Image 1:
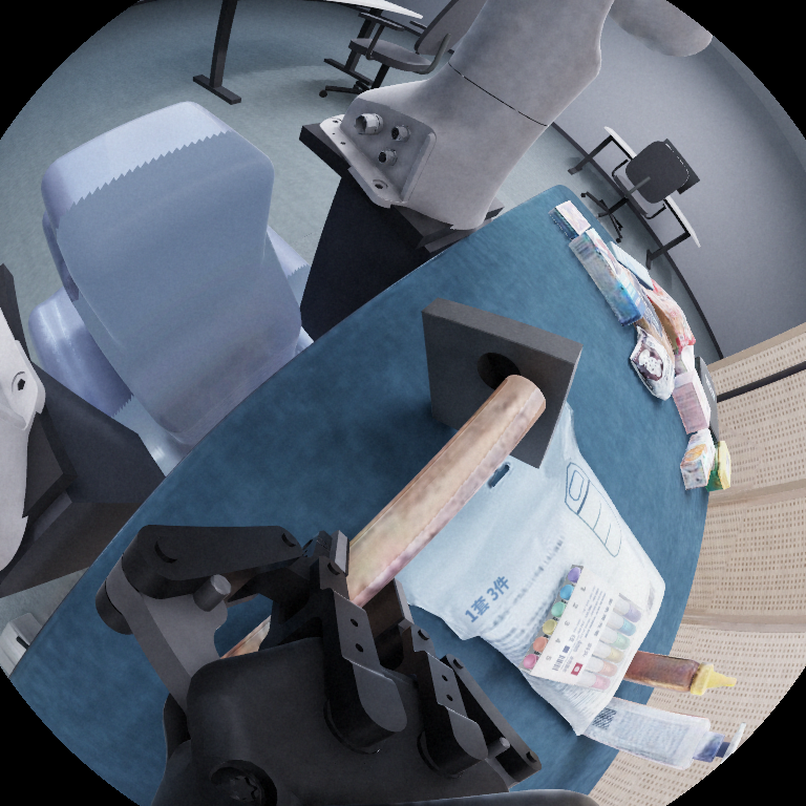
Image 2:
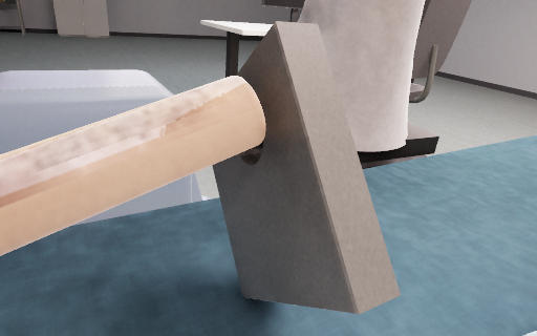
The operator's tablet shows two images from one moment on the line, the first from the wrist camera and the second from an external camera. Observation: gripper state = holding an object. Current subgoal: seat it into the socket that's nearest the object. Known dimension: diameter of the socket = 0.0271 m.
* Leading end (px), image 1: [527, 391]
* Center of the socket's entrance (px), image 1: [498, 373]
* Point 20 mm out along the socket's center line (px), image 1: [481, 397]
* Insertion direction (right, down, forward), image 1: [0.60, -0.64, 0.48]
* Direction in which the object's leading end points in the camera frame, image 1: [0.70, -0.69, 0.21]
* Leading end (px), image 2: [250, 109]
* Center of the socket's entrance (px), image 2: [247, 132]
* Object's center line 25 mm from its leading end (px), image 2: [183, 134]
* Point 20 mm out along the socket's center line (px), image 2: [199, 137]
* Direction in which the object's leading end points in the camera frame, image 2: [0.86, -0.39, 0.34]
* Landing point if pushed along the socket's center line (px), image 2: [266, 107]
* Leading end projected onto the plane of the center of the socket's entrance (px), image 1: [531, 383]
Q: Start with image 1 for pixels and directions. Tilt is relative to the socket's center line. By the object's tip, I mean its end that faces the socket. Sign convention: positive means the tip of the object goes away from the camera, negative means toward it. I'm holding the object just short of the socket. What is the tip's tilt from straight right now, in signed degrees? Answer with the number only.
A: -15
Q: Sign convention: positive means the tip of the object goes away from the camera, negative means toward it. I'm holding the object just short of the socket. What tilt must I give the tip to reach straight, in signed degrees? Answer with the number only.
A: 15
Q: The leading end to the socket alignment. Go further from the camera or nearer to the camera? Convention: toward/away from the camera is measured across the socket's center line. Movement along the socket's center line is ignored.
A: Further
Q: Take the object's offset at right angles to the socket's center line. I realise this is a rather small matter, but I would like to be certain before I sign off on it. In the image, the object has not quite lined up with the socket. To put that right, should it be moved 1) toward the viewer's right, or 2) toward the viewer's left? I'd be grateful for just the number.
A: 2
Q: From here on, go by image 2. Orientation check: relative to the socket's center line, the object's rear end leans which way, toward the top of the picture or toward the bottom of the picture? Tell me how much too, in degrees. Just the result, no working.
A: Down, 15°
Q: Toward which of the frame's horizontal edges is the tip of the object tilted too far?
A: Toward the top edge
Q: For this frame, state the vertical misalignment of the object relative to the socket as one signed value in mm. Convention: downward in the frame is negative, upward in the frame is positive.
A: +8.5 mm
